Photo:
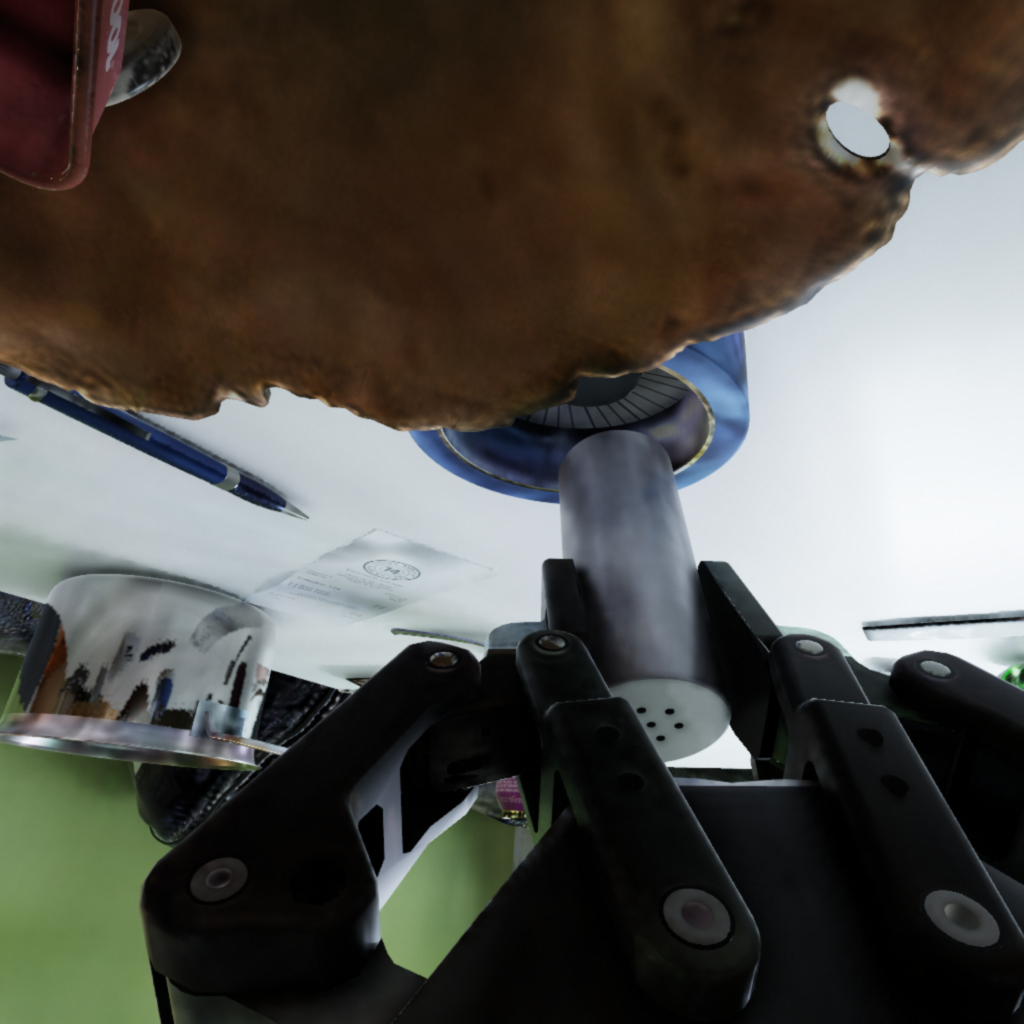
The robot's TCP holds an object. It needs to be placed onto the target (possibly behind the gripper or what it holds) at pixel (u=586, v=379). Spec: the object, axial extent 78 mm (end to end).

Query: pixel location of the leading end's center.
(614, 476)

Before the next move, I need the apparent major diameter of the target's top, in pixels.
105 px

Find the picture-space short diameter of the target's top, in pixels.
61 px

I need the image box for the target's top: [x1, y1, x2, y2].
[534, 346, 639, 408]

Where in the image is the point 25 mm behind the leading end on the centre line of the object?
(623, 538)

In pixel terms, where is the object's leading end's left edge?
(558, 478)

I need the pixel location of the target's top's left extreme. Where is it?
(533, 378)

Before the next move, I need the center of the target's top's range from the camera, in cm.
20.7 cm

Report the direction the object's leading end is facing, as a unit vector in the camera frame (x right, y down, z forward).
[0.02, -0.66, 0.75]

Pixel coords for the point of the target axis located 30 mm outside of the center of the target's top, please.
(581, 473)

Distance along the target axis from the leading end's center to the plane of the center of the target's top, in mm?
25.0 mm

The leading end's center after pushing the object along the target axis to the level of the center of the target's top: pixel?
(616, 400)

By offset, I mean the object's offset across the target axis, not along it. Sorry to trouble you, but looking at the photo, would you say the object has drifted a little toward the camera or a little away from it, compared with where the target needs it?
away

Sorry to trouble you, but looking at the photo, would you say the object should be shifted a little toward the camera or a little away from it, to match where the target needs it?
toward

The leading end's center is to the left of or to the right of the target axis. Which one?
Right

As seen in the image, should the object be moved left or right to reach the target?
Left

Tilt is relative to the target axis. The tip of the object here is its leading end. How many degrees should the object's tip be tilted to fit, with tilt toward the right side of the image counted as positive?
6°

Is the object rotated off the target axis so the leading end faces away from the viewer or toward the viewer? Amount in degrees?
Away, 24°

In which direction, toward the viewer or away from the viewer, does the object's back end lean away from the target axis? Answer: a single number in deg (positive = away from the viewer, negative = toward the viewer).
-24

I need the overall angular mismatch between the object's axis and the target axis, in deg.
24°
